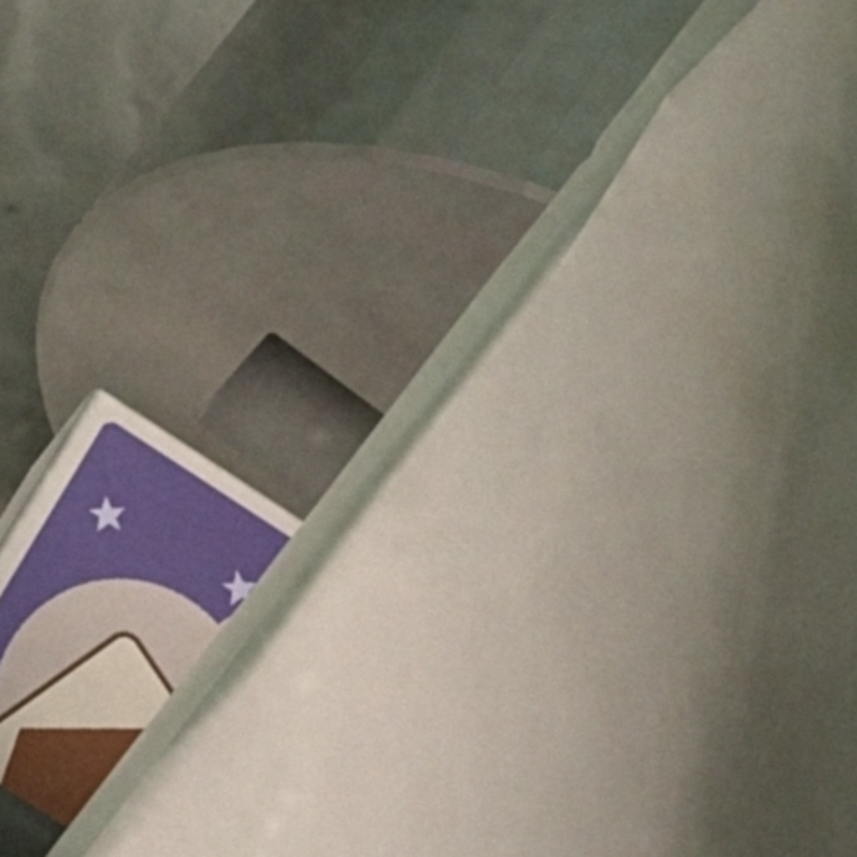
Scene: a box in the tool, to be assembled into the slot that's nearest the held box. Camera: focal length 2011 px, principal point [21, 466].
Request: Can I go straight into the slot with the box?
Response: No. Tilt the box's rear end 4° to the left, pivoting on its leading end. Move the box 8 mm to the right and 11 mm further from the camera. Then push it straight in.
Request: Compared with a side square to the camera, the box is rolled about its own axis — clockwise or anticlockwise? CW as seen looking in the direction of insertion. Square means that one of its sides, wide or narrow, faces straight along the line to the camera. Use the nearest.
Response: Clockwise
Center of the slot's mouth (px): [471, 556]
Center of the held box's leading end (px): [335, 598]
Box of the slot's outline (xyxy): [192, 329, 776, 763]
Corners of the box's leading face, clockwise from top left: [99, 379], [660, 746], [547, 796], [34, 462]
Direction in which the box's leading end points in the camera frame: [0.47, -0.75, 0.46]
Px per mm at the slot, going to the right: 10.9
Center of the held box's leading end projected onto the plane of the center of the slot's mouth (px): [425, 452]
